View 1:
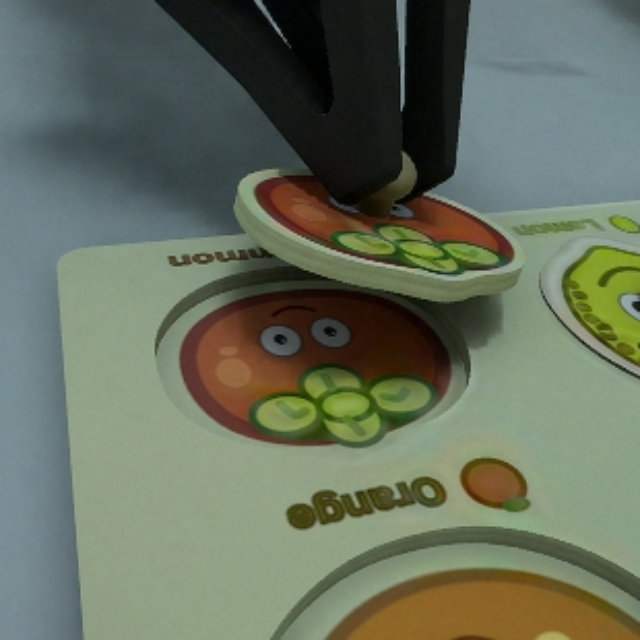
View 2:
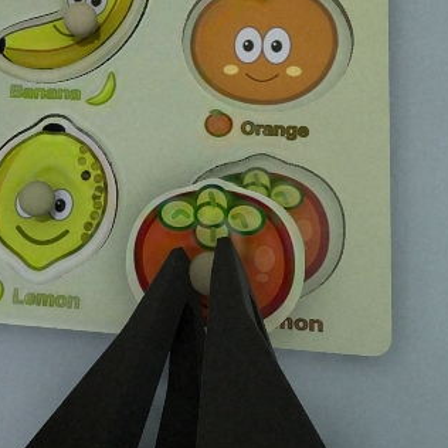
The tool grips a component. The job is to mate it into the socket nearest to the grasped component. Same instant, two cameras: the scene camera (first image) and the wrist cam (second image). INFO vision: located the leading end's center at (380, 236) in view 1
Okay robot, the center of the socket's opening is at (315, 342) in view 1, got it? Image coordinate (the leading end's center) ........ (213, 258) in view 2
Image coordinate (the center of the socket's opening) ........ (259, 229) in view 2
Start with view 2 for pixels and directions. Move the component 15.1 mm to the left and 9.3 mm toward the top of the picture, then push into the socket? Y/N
No. That move goes the wrong way. Tilt the component's tail end 11° to the right and 6° toward the top of the picture, pivoting on its leading end. Shift the component 15.1 mm to the right and 9.3 mm toward the top of the picture. Then push it straight in.

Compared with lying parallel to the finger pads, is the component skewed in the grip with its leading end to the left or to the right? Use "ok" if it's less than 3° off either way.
ok
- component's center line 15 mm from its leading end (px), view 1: (403, 157)
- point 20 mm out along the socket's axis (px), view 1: (328, 245)
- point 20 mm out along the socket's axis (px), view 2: (264, 226)
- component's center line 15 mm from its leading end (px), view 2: (201, 265)
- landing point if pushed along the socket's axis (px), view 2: (214, 258)
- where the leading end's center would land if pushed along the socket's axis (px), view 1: (369, 297)

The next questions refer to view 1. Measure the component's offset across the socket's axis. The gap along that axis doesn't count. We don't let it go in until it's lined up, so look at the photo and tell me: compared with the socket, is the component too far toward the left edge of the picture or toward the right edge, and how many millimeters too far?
Toward the right edge, 8.4 mm

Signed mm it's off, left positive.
-8.4 mm
